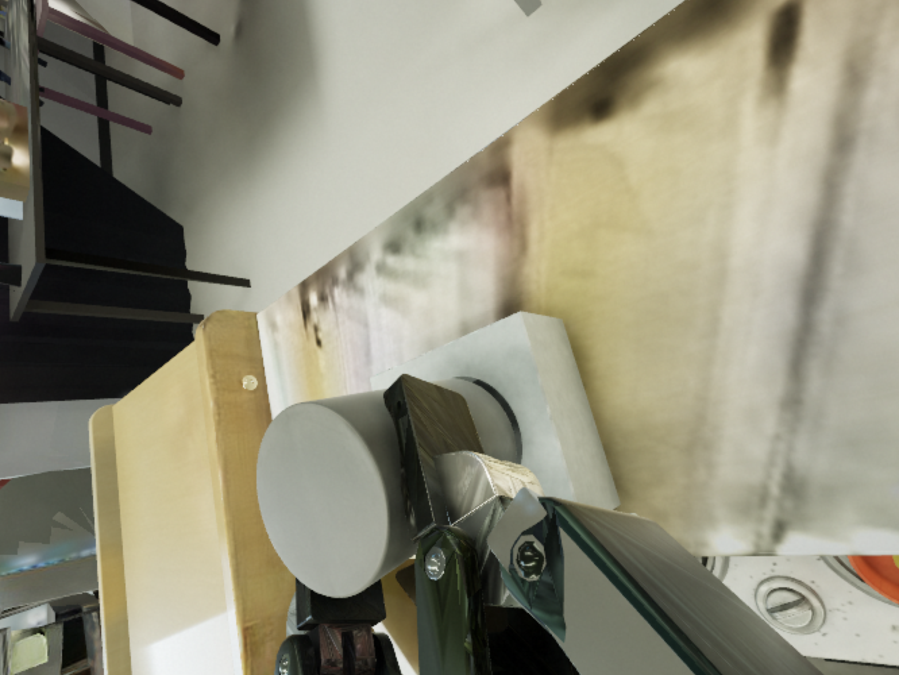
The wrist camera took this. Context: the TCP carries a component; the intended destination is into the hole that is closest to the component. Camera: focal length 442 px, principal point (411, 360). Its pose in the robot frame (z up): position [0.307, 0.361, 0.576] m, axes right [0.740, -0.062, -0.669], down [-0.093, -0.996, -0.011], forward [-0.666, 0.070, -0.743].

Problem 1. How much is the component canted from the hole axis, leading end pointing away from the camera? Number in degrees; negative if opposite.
4

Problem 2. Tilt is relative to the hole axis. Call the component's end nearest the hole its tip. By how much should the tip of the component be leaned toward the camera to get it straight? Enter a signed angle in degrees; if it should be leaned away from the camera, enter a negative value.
4°

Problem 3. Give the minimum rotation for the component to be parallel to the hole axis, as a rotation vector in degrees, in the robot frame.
[-4, -5, 0]

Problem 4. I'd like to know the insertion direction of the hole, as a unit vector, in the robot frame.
[0.00, 0.00, -1.00]

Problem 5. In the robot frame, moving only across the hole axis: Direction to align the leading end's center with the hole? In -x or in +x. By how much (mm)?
+x, 0.4 mm

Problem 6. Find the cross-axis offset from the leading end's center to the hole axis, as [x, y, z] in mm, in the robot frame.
[0.4, 0.1, 0.0]

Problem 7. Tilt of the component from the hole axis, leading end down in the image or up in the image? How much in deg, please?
up, 5 degrees
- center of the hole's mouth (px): (463, 441)
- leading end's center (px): (456, 442)
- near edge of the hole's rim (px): (519, 429)
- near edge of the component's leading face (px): (513, 429)
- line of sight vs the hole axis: 36 degrees
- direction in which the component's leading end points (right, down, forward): [0.59, -0.05, 0.80]
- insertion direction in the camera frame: [0.67, 0.01, 0.74]
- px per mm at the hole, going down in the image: 3.0
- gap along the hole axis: 3.8 mm
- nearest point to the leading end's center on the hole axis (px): (456, 442)
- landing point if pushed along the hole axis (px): (462, 441)
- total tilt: 7 degrees
